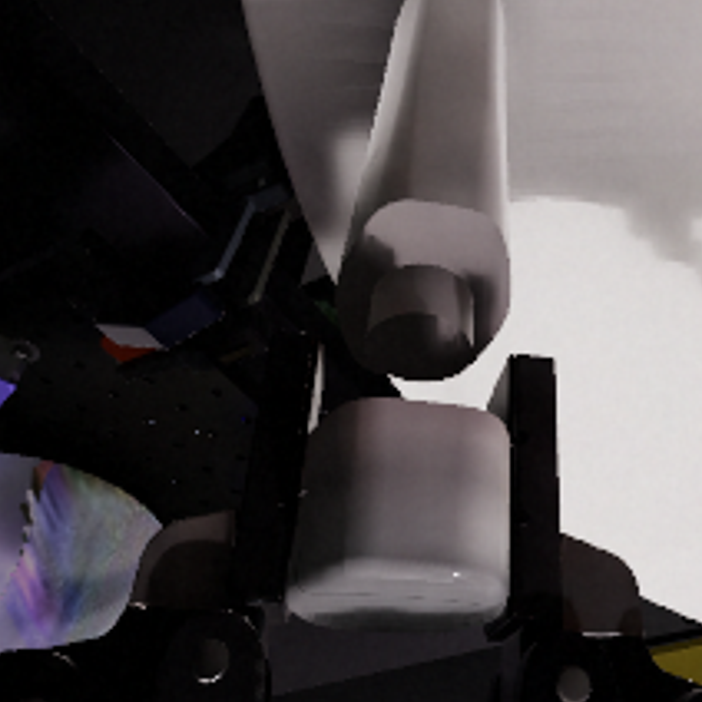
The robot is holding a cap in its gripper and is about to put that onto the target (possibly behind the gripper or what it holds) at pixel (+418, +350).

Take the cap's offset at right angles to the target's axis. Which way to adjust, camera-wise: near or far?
Near.
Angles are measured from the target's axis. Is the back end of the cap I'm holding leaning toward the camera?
No.
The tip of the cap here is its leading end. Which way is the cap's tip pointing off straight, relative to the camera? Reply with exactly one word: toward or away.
toward
